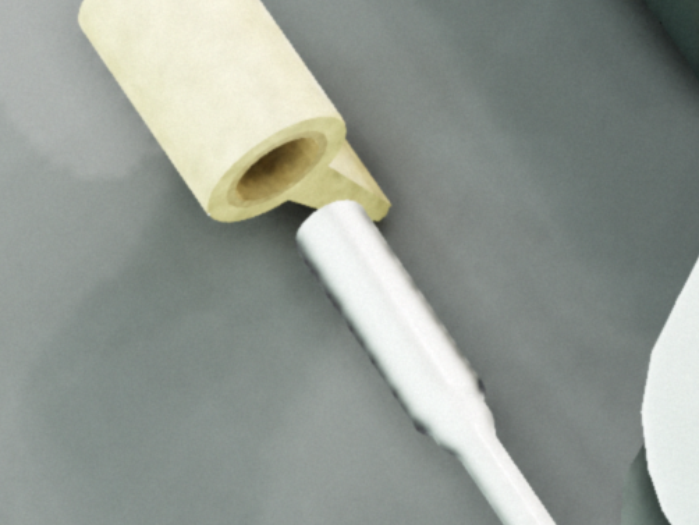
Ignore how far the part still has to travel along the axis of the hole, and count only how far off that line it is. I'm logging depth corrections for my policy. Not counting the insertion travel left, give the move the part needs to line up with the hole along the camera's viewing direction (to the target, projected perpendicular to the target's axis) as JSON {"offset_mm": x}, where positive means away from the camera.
{"offset_mm": -2}
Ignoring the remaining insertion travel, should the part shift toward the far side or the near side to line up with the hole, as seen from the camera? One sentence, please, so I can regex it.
It should shift toward the near side.
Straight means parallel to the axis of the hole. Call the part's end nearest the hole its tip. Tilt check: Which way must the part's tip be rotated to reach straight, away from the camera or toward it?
The tip must be rotated 13.0° toward the camera.
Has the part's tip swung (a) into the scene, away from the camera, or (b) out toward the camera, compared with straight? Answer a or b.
a
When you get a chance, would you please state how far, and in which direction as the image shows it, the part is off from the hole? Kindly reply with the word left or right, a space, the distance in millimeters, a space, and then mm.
right 1 mm
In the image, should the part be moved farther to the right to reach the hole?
No
